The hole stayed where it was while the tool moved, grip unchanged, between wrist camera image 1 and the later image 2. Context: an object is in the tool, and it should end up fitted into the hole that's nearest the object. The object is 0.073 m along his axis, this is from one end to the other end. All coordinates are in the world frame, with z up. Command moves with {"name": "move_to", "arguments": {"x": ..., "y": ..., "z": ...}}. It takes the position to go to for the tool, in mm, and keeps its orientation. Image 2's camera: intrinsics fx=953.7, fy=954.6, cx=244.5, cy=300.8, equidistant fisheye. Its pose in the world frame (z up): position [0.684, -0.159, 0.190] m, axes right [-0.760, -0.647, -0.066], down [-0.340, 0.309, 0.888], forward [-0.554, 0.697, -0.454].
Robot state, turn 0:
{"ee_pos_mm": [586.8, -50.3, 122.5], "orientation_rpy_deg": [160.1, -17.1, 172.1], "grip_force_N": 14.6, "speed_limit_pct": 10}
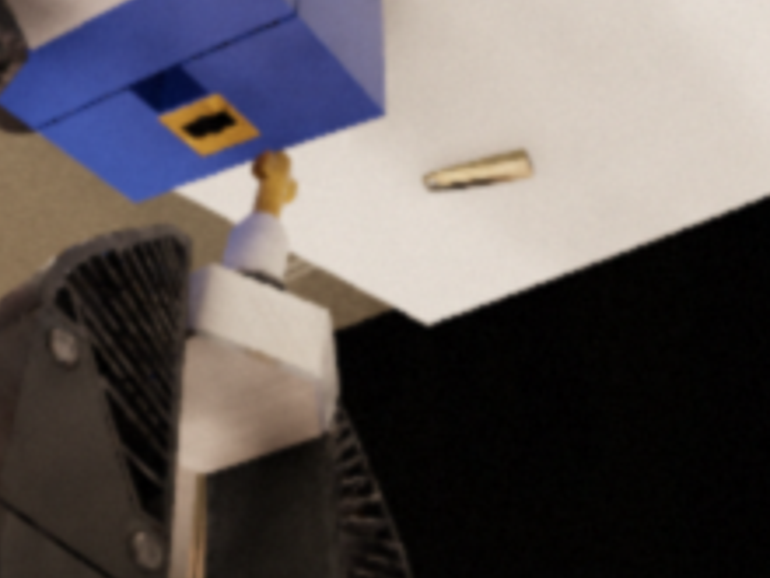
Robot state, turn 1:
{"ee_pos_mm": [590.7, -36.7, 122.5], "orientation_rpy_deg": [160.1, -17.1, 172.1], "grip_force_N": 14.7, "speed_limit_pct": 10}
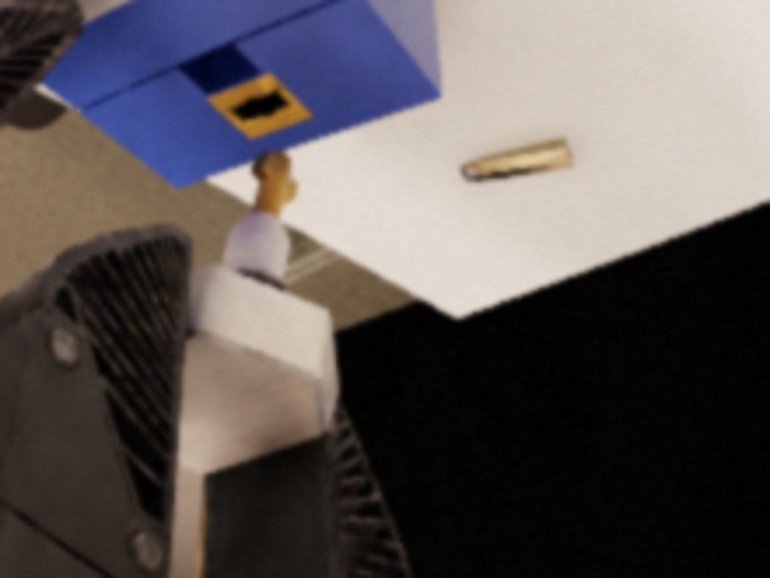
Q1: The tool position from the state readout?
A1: [590.7, -36.7, 122.5]
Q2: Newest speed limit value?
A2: 10%
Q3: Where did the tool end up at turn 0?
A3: [586.8, -50.3, 122.5]
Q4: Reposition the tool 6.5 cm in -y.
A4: {"name": "move_to", "arguments": {"x": 590.7, "y": -101.7, "z": 122.5}}
